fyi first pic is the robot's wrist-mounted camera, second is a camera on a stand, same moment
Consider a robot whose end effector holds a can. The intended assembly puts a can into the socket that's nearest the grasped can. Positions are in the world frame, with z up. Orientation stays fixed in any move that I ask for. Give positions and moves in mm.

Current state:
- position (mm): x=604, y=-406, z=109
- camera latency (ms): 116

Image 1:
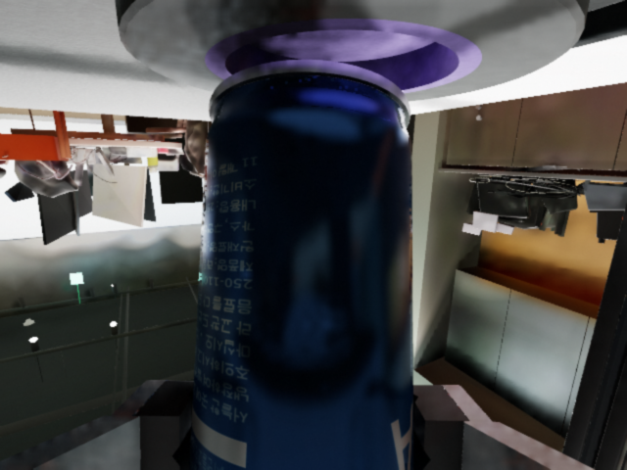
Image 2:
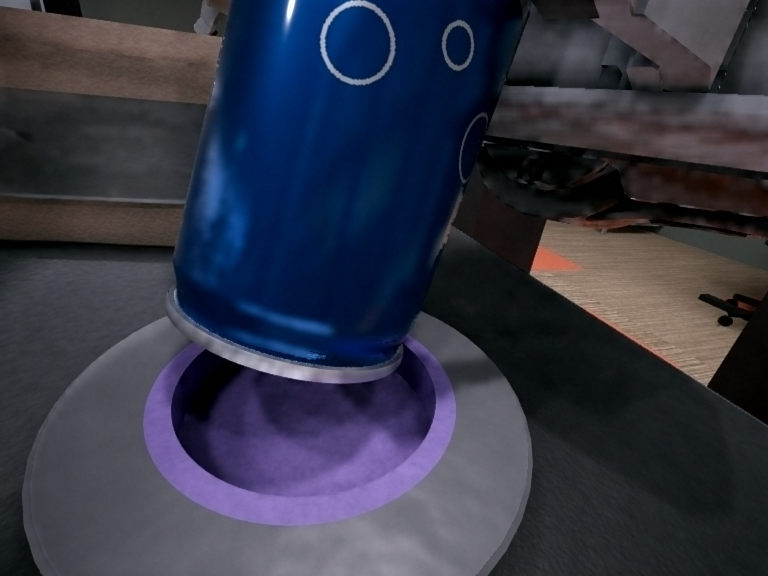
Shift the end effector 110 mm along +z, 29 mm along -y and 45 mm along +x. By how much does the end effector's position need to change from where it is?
x=45, y=-29, z=110
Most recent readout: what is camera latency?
116 ms
